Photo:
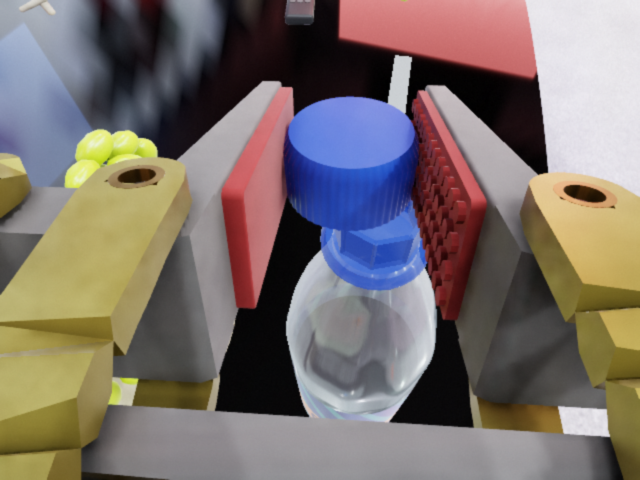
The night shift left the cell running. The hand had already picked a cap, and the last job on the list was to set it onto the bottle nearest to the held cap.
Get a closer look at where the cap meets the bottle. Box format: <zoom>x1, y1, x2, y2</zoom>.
<zoom>220, 90, 490, 360</zoom>
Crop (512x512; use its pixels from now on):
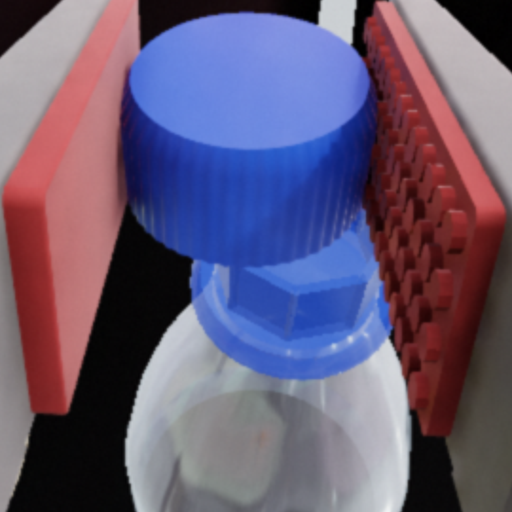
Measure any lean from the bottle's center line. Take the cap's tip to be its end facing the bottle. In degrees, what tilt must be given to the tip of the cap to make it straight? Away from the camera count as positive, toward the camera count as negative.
+9.6°
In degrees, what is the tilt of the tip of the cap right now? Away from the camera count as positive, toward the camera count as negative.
-9.6°
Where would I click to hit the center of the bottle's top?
x=306, y=217
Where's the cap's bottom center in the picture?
x=244, y=181
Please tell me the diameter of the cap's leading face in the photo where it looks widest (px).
238
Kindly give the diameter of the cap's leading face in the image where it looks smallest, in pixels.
156
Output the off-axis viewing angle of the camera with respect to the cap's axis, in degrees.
49.3
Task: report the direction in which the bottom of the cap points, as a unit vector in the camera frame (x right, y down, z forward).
[0.02, 0.67, 0.74]
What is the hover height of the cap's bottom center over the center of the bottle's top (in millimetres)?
6.8
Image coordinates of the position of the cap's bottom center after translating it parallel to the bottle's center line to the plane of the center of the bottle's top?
x=242, y=214
